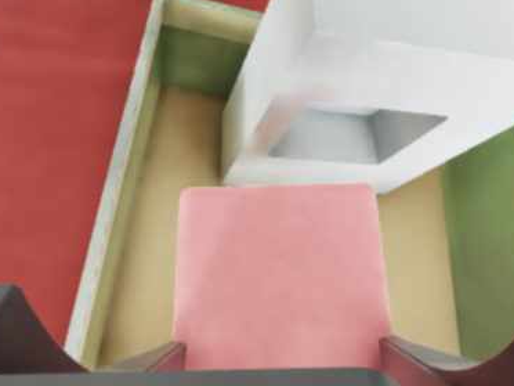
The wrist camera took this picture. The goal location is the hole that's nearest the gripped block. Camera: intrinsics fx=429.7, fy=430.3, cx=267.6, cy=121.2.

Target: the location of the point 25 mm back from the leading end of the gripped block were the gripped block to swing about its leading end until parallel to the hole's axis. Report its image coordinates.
(279, 271)
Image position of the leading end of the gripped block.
(276, 201)
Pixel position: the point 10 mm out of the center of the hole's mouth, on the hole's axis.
(352, 159)
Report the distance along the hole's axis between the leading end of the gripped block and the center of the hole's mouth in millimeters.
34.5 mm
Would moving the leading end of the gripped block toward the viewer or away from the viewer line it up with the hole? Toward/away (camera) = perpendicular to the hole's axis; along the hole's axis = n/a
away
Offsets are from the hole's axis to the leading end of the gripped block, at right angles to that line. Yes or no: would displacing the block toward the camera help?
No
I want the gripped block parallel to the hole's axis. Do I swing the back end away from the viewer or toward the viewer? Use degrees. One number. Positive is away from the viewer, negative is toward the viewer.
-3
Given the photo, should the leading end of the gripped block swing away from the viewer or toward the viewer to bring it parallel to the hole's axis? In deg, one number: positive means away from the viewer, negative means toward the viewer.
3
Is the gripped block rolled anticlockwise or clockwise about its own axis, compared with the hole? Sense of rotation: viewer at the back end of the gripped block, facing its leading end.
anticlockwise
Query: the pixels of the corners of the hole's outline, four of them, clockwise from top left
(309, 100), (451, 116), (378, 165), (265, 157)
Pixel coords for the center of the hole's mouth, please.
(350, 138)
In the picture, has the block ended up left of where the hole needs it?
Yes
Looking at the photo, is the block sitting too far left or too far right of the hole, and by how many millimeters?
Too far left, 32.3 mm
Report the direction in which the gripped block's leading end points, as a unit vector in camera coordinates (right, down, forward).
[-0.03, -0.93, 0.37]
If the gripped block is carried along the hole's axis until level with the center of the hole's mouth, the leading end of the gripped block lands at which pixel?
(273, 119)
